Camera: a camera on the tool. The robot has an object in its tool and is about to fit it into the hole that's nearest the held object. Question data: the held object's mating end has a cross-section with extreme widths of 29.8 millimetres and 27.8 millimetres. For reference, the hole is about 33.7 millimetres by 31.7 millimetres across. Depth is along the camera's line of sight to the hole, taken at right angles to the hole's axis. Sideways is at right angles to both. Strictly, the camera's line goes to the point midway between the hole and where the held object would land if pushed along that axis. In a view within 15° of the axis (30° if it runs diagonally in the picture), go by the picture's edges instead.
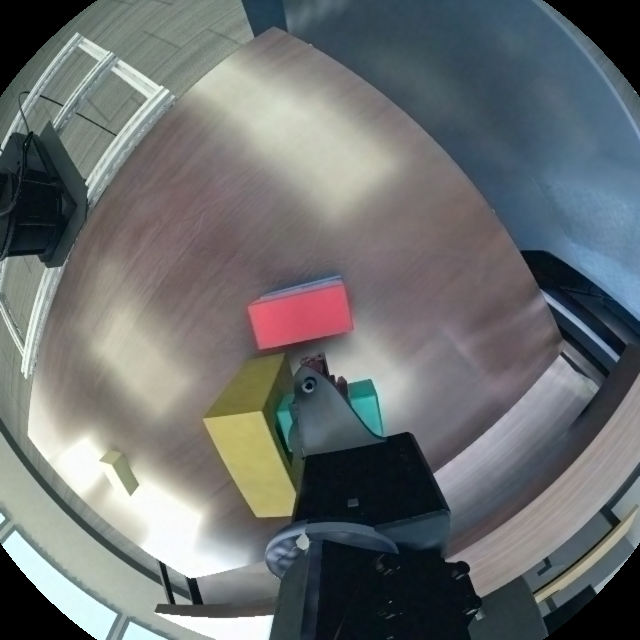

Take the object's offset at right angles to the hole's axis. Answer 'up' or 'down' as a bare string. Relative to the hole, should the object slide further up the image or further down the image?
down
